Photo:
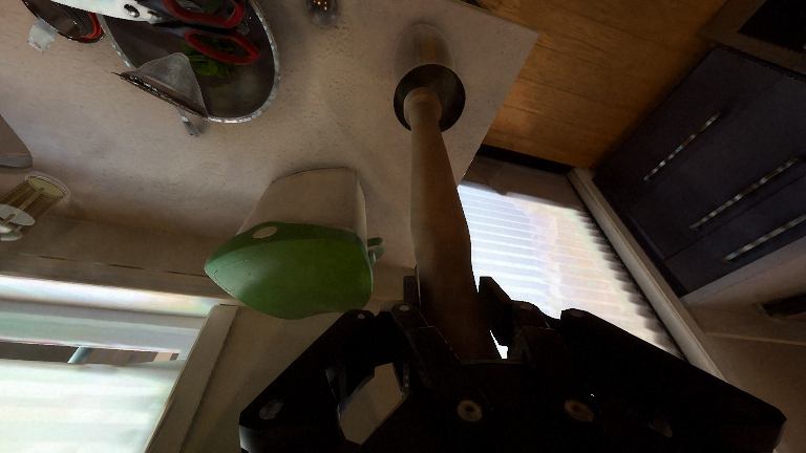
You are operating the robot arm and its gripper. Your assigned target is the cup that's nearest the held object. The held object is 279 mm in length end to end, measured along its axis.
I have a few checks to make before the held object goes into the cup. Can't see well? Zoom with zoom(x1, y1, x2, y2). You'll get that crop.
zoom(330, 40, 490, 200)
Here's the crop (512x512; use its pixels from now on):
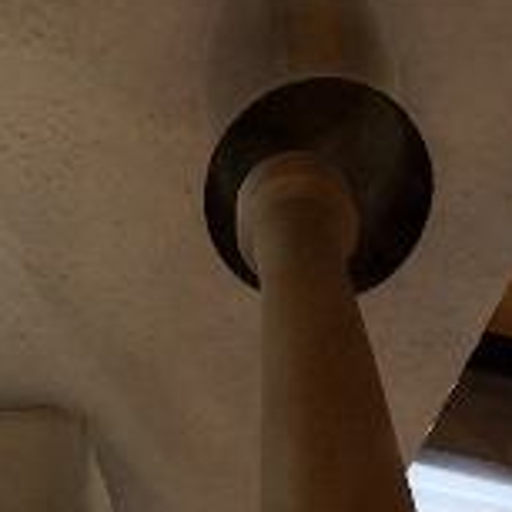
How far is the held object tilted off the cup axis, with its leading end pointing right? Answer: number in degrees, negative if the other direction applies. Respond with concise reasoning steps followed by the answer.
Leading end at (293,206)
50 mm back along its center line: (303,282)
If it were straight, that would be at (302,279)
The difference has a component of 0.6 px right
At about 3.27 px/mm, that's 0.6 / 3.27 = 0.2 mm
Its rear end leans asin(0.2 / 50) = 0° that way
Answer: 0
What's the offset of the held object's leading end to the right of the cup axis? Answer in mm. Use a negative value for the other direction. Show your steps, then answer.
Leading end at (293,206), cup at (318,200)
Gap along the axis ≈ 7.2 mm
Pushed straight in, it lands at (292,197)
Its miss has a component of 26.0 px left
Scale that way ≈ 2.88 px/mm
Offset = 26.0 / 2.88 = 9.0 mm
Answer: -9.0
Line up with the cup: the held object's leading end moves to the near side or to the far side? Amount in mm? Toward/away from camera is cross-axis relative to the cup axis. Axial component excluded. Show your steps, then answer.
Leading end at (293,206), cup at (318,200)
Gap along the axis ≈ 7.2 mm
Pushed straight in, it lands at (292,197)
Its miss has a component of 8.1 px to the near side
Scale that way ≈ 2.82 px/mm
Offset = 8.1 / 2.82 = 2.9 mm
Answer: Far side, 2.9 mm
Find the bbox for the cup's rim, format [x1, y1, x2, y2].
[207, 79, 430, 299]
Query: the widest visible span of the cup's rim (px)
228 px
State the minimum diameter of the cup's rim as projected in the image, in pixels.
215 px
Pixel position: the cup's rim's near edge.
(302,79)
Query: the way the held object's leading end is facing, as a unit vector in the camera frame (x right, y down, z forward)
[-0.02, -0.75, 0.66]
